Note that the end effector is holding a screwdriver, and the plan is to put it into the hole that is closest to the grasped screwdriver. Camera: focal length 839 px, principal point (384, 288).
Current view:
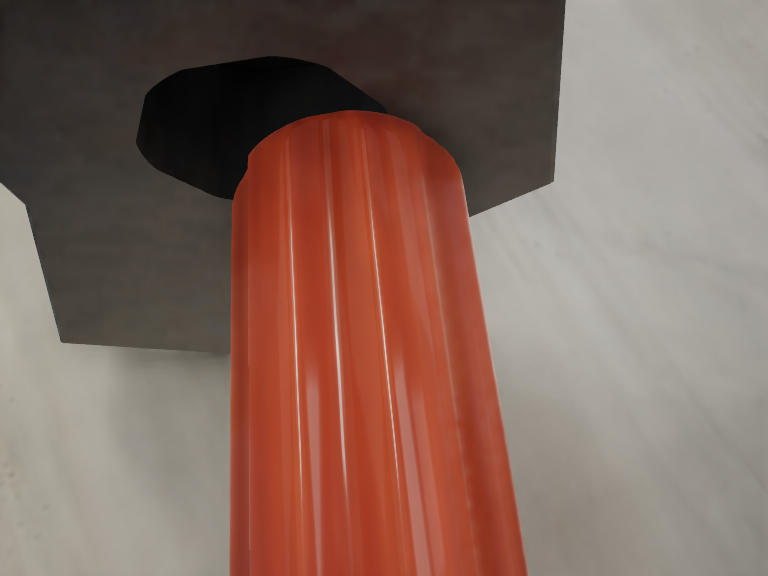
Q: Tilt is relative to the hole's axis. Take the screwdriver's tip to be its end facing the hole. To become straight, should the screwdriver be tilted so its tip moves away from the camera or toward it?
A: It should be tilted so its tip moves toward the camera.
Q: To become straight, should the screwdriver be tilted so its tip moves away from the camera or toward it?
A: It should be tilted so its tip moves toward the camera.
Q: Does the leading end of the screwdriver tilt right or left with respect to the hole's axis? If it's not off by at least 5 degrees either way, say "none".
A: none
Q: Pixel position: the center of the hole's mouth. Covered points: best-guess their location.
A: (264, 138)
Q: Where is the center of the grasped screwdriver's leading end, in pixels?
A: (345, 170)
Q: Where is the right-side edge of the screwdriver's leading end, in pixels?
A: (443, 167)
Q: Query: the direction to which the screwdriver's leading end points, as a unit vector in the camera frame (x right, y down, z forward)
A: [-0.09, -0.86, 0.51]
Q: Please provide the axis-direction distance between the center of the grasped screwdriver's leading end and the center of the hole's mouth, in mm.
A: 5.4
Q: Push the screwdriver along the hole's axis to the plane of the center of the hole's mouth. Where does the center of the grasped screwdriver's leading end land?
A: (343, 135)
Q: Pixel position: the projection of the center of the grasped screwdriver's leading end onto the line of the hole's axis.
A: (265, 174)
